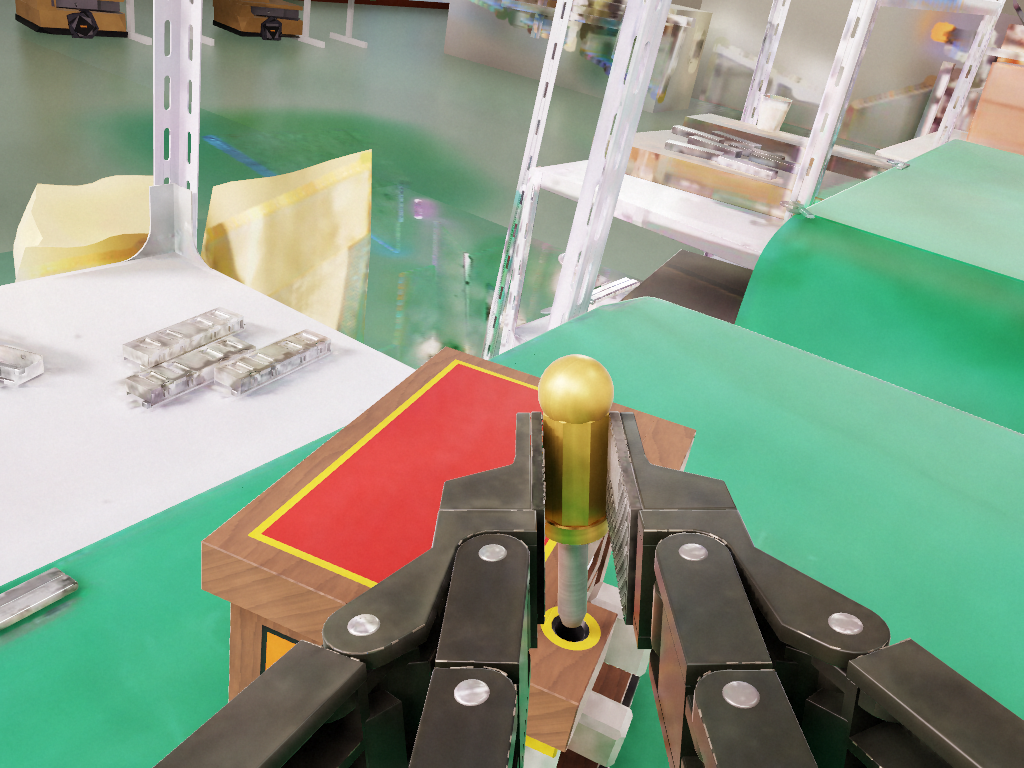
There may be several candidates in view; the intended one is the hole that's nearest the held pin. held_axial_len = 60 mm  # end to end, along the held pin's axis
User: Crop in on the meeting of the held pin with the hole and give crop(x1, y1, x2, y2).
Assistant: crop(460, 520, 650, 710)
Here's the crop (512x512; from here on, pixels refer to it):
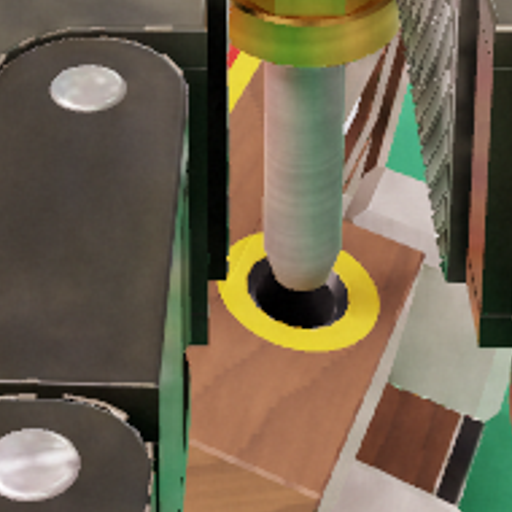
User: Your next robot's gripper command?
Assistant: Swing the held pin's tail end 11° right, pivoting on its lower end. Shift the held pin 1.8 mm away from the camera. Then guide it straight in.
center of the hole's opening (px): x=298, y=289
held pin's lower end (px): x=301, y=275
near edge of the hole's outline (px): x=289, y=321
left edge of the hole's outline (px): x=253, y=275
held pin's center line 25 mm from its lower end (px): x=306, y=3
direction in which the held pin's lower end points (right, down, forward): [0.02, 0.91, 0.41]
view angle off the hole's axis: 48°
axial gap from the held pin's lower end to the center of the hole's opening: 3.0 mm
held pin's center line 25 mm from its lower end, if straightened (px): x=370, y=19
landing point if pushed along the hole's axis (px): x=294, y=304
